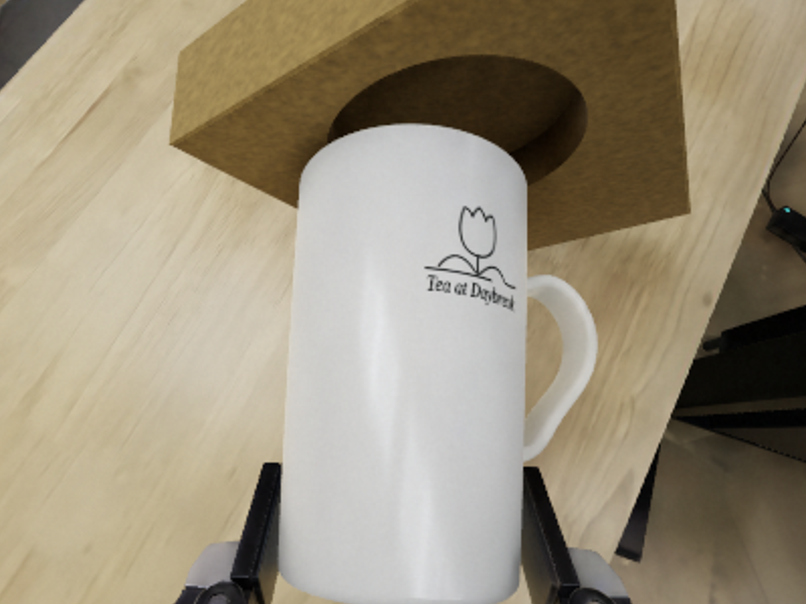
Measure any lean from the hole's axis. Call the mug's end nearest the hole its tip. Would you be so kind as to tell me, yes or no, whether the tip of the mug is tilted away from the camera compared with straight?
Yes

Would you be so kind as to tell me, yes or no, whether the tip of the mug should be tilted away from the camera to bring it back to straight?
No

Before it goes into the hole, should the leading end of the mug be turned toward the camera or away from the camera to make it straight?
toward

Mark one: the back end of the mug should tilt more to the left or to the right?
right

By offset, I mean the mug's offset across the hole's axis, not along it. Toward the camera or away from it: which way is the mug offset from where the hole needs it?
Away

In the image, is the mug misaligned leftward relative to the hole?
Yes

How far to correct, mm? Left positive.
-16.1 mm
